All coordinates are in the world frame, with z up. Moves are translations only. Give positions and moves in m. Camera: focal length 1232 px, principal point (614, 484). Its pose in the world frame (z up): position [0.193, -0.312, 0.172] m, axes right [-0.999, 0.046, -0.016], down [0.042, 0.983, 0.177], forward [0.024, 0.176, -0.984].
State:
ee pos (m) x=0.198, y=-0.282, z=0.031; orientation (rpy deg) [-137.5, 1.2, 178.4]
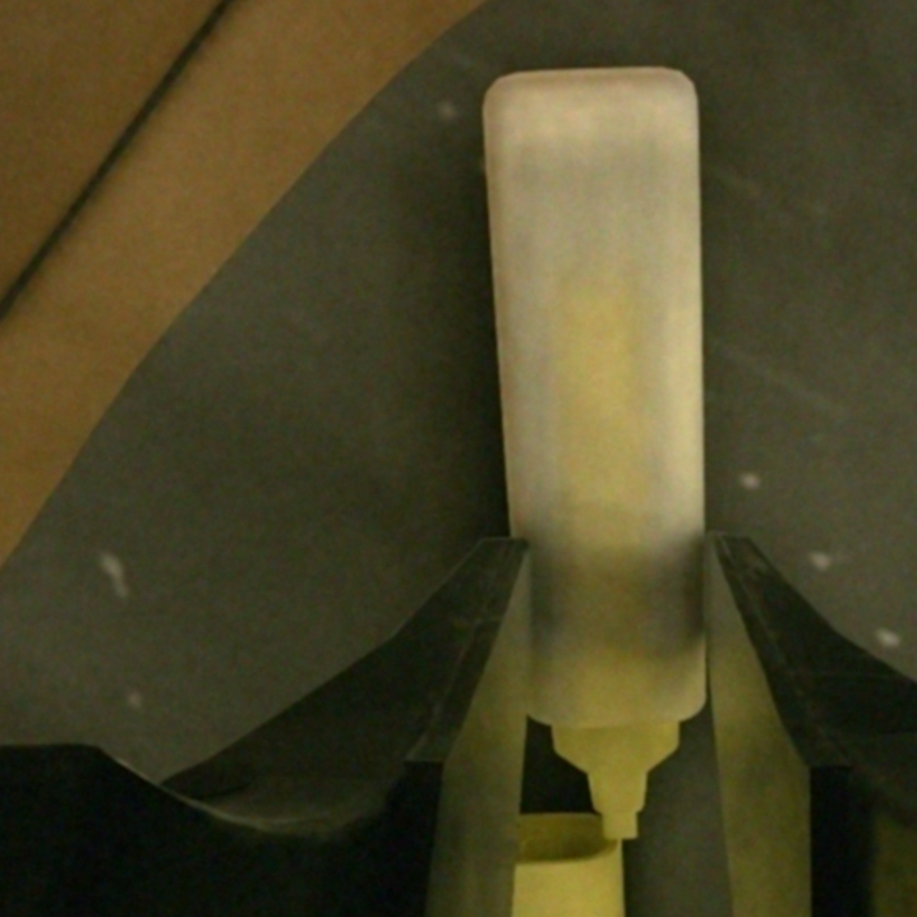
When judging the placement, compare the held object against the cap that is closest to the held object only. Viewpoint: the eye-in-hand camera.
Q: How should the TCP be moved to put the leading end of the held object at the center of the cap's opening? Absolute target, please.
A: x=0.210, y=-0.281, z=0.028

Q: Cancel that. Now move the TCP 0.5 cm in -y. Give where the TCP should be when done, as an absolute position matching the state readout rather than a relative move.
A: x=0.198, y=-0.287, z=0.031
